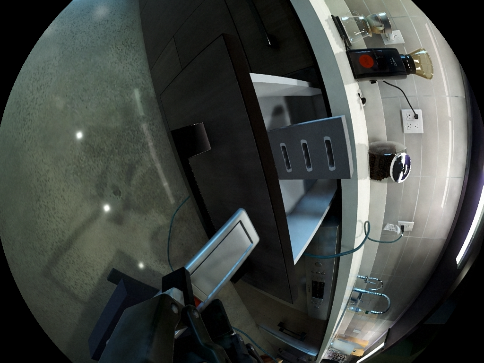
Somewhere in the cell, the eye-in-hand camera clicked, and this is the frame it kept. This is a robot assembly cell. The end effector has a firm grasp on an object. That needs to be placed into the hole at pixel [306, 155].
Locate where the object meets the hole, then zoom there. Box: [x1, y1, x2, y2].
[100, 113, 350, 363]
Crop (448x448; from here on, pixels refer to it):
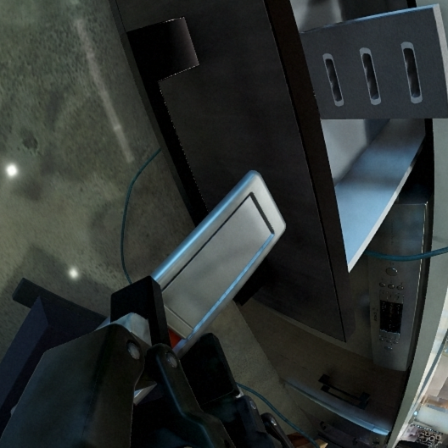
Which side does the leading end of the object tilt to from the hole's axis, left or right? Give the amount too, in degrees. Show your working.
Leading end at (271, 198)
50 mm back along its center line: (215, 265)
If it were straight, that would be at (206, 254)
The difference has a component of 8.6 px right
At about 1.84 px/mm, that's 8.6 / 1.84 = 4.7 mm
Its back end leans asin(4.7 / 50) = 5° that way, so its leading end points left
So: Left, 5 deg
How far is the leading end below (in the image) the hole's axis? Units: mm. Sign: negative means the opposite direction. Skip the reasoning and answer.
5.2
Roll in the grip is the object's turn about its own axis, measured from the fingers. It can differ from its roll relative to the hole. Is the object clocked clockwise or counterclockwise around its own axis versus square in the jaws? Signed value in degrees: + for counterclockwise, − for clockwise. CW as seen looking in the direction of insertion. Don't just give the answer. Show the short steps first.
Across its leading end, its midline runs from (256, 169) to (284, 223)
Square in the fingers, that would run from (256, 169) to (284, 223)
So it's rolled about 0°
So: 0
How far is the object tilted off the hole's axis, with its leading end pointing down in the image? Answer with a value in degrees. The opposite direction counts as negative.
-7
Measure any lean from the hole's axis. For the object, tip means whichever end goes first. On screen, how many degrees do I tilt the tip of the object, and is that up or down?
7°, down
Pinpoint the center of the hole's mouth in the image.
(370, 76)
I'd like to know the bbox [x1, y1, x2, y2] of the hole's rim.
[362, 53, 379, 99]
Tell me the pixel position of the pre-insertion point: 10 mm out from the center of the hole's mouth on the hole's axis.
(367, 79)
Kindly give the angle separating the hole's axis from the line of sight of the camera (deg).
28 deg
